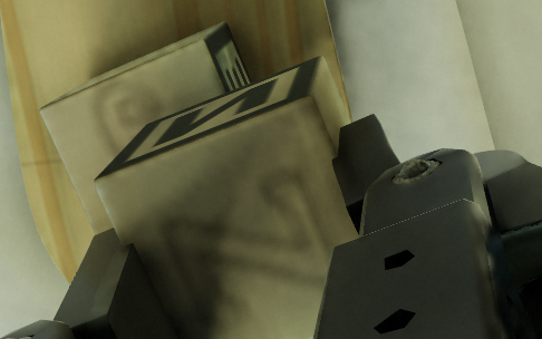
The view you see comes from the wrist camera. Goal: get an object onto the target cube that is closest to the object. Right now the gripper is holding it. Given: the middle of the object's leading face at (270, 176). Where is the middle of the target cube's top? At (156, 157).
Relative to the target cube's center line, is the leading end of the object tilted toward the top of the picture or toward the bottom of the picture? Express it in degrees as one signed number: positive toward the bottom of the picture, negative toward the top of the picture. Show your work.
Leading end at (270, 176)
30 mm back along its center line: (251, 242)
If it were straight, that would be at (252, 233)
The difference has a component of 8.7 px toward the bottom of the picture
At about 7.73 px/mm, that's 8.7 / 7.73 = 1.1 mm
Its rear end leans asin(1.1 / 30) = 2° that way, so its leading end points toward the top of the picture
Answer: -2

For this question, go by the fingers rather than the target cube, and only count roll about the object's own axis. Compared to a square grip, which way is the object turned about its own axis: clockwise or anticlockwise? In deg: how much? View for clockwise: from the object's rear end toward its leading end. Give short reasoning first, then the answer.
Across its leading end, its midline runs from (182, 210) to (359, 142)
Square in the fingers, that would run from (183, 212) to (358, 140)
So it's rolled about 1° clockwise
Answer: clockwise, 1 degree

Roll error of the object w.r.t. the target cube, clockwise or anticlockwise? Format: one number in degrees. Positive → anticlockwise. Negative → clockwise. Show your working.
Across its leading end, its midline runs from (182, 210) to (359, 142)
Matched to the target cube, that would run from (183, 212) to (358, 140)
So it's rolled about 1° clockwise
Answer: -1

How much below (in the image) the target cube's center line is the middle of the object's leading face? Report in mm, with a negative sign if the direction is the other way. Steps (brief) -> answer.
Leading end at (270, 176), target cube at (156, 157)
Gap along the axis ≈ 6.4 mm
Pushed straight on, it lands at (273, 167)
Its miss has a component of 10.1 px toward the bottom of the picture
Scale that way ≈ 6.1 px/mm
Offset = 10.1 / 6.1 = 1.7 mm
Answer: 1.7

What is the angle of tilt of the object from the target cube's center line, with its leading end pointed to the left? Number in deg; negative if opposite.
0

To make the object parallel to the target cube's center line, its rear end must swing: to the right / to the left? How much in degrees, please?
0 degrees

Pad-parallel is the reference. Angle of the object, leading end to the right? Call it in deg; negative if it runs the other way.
5

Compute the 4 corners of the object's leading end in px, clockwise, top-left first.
(144, 124), (323, 53), (394, 228), (220, 294)
